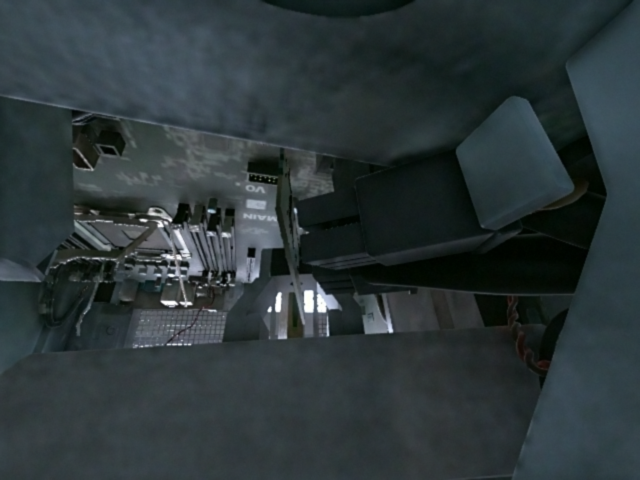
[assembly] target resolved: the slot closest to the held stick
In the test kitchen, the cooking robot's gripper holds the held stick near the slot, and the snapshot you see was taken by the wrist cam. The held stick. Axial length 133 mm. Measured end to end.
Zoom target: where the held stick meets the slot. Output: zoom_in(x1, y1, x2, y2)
zoom_in(250, 220, 410, 380)
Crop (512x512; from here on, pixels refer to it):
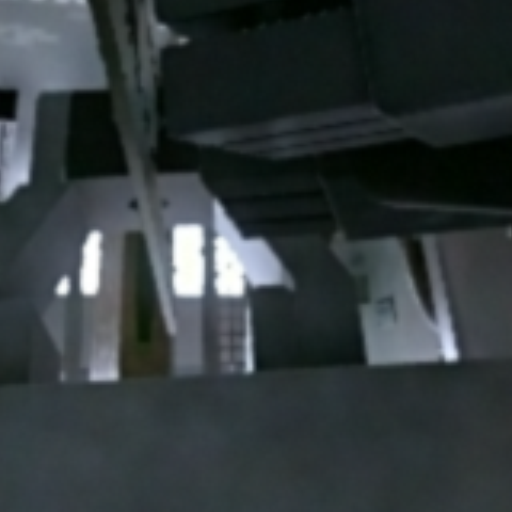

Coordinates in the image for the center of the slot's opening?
[145, 281]

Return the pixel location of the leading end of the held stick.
[173, 268]

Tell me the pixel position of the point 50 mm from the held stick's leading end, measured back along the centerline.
[157, 182]

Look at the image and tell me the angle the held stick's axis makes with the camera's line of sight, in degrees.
18°

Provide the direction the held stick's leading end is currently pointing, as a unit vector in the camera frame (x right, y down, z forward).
[0.01, 0.53, 0.85]

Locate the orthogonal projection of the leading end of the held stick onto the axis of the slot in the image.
[171, 256]

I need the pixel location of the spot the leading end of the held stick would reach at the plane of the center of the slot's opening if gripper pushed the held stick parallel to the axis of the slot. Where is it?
[146, 291]

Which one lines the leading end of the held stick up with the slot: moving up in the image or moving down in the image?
Up

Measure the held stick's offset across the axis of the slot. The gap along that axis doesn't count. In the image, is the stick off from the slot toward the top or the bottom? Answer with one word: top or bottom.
bottom

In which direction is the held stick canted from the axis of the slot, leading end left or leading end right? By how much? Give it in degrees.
Right, 16°

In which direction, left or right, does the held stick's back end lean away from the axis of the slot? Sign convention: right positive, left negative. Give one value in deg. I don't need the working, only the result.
-16

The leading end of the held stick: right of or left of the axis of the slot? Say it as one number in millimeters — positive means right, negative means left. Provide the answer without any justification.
0

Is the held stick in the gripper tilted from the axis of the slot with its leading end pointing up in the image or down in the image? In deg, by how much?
Down, 7°

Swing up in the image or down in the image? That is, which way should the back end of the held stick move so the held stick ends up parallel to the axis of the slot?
Down
